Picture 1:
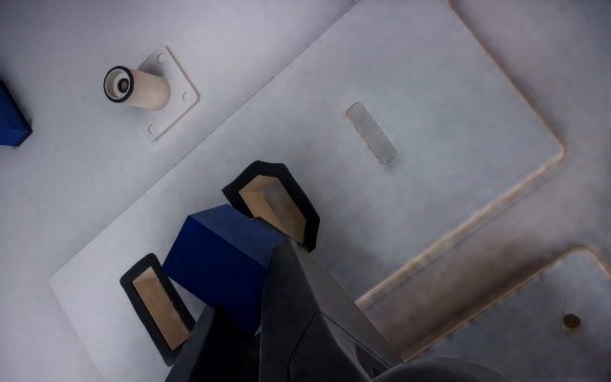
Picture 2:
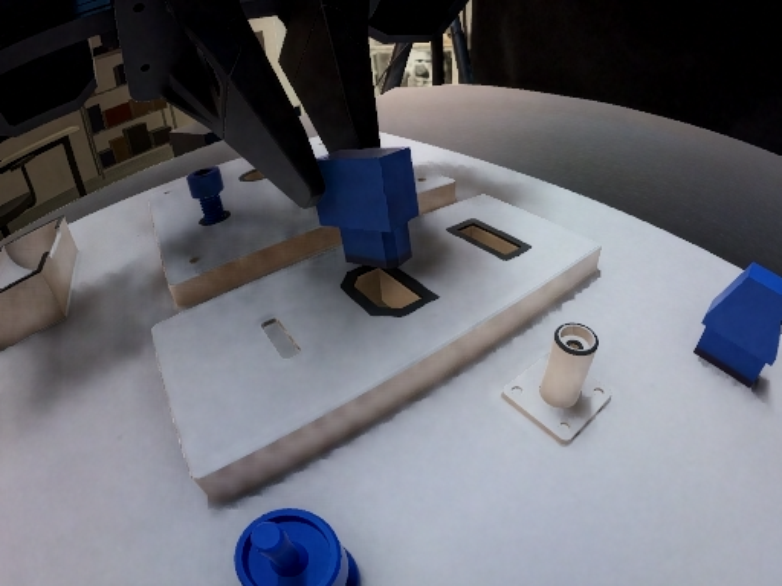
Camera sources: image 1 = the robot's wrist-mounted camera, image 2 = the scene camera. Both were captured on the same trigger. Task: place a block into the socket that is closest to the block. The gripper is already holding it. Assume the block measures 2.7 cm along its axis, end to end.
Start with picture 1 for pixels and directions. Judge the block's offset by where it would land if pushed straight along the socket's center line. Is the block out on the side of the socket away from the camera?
No
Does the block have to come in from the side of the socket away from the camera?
No
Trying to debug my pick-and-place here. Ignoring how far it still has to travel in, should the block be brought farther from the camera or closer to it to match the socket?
Farther
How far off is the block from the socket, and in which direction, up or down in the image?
7.6 mm down
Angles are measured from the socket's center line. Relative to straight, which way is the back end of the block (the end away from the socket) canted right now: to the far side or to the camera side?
Camera side
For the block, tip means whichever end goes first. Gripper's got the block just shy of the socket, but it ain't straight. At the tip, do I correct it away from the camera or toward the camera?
Toward
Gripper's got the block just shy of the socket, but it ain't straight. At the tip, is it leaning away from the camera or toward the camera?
Away
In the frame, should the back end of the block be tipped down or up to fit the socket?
up
